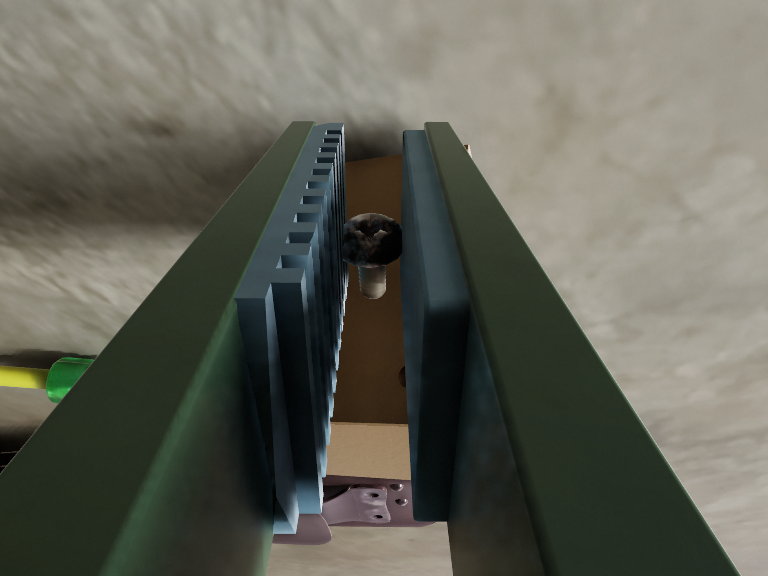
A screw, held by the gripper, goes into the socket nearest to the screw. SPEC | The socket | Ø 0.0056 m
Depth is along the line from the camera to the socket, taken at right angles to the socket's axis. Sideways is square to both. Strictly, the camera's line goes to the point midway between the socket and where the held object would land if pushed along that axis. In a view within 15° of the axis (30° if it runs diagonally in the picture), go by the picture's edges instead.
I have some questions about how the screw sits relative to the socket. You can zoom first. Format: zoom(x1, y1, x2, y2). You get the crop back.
zoom(260, 210, 490, 440)
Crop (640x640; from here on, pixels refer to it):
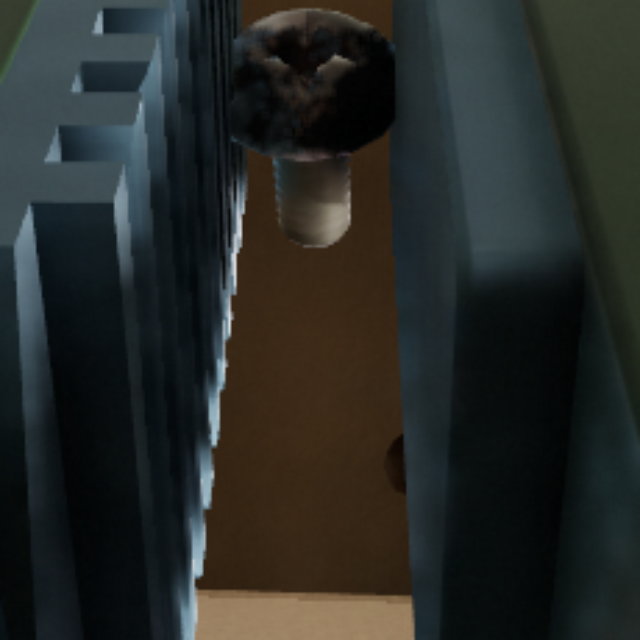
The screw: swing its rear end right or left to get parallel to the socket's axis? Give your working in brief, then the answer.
Leading end at (314, 223)
10 mm back along its center line: (308, 98)
If it were straight, that would be at (256, 104)
The difference has a component of 48.7 px right
At about 19.06 px/mm, that's 48.7 / 19.06 = 2.6 mm
Its rear end leans asin(2.6 / 10) = 15° that way, so its leading end points left
=> Left
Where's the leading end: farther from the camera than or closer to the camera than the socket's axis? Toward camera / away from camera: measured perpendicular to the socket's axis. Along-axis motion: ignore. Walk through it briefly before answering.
Leading end at (314, 223), socket at (423, 460)
Gap along the axis ≈ 24.0 mm
Pushed straight in, it lands at (420, 440)
Its miss has a component of 19.1 px farther from the camera
Scale that way ≈ 12.14 px/mm
Offset = 19.1 / 12.14 = 1.6 mm
=> Farther
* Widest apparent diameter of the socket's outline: 84 px
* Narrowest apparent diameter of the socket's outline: 69 px
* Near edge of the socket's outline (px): (439, 492)
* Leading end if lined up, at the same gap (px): (317, 244)
